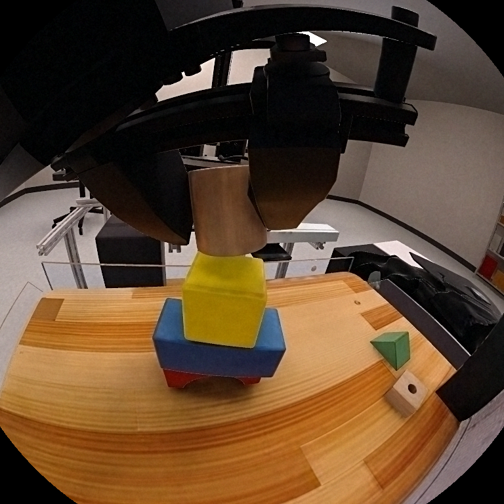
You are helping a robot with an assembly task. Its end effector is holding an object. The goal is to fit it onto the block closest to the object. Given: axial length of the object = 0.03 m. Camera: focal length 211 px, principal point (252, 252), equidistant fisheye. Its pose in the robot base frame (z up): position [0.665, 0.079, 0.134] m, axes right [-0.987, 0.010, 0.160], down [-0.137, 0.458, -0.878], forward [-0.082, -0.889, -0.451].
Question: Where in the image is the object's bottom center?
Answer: (232, 243)
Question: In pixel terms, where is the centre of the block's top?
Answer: (228, 269)
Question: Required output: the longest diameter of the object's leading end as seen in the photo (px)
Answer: 70 px
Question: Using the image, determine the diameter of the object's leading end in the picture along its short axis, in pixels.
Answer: 23 px
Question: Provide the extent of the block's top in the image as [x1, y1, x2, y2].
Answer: [180, 248, 268, 297]
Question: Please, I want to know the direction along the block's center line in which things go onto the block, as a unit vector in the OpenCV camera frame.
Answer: [-0.16, 0.88, 0.45]
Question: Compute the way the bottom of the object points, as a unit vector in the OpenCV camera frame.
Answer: [0.05, 0.93, 0.37]
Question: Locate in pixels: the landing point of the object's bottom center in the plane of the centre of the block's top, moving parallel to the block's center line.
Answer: (229, 260)
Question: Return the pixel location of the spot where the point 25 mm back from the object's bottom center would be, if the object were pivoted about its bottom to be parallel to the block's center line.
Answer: (240, 181)
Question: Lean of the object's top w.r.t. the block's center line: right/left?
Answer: Left
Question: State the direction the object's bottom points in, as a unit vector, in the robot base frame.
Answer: [-0.21, 0.10, -0.97]
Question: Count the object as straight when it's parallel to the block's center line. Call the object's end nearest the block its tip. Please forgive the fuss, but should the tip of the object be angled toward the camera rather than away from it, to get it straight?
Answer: No
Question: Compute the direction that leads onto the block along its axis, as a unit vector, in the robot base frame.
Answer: [0.00, 0.00, -1.00]
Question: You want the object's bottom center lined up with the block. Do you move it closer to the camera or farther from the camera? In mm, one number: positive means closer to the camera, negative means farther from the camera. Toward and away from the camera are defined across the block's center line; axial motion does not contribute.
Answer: +7
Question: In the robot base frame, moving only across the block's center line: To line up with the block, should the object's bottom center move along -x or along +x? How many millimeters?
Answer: 0 mm
